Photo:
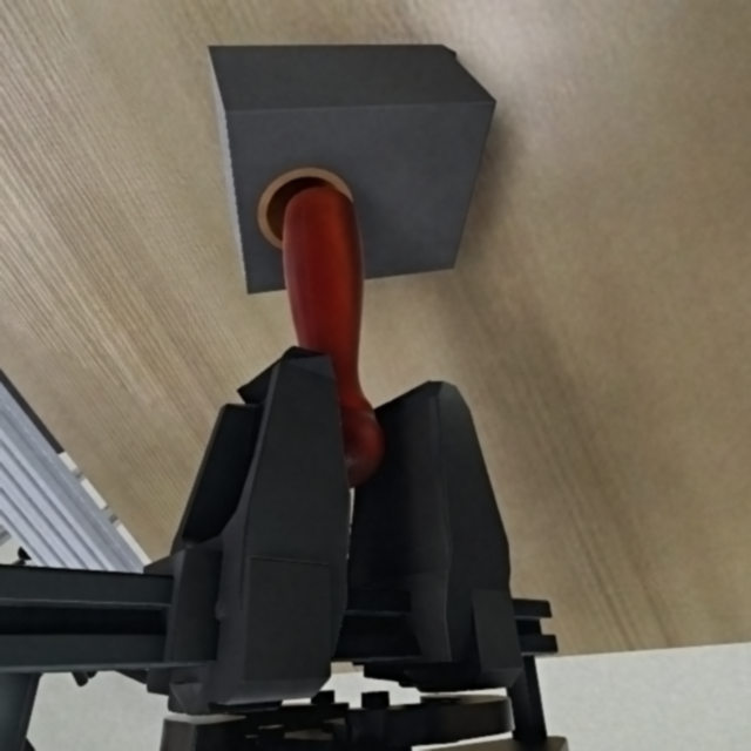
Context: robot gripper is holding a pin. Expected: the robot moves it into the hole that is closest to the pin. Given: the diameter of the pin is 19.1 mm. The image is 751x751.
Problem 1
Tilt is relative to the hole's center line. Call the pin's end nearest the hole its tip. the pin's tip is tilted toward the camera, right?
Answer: yes

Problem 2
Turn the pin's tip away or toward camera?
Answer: away

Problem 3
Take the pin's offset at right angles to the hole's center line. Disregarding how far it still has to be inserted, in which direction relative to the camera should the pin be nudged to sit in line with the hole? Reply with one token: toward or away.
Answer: away

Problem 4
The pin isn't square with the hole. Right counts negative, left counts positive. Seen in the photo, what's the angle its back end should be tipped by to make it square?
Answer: -12°

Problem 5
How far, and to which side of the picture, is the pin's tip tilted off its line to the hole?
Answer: 12° to the right

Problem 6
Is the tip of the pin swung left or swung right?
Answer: It's swung right.

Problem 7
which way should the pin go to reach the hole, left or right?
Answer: left

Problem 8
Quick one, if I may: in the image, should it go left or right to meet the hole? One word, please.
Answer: left

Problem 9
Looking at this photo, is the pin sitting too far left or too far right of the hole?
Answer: It's sitting too far right.
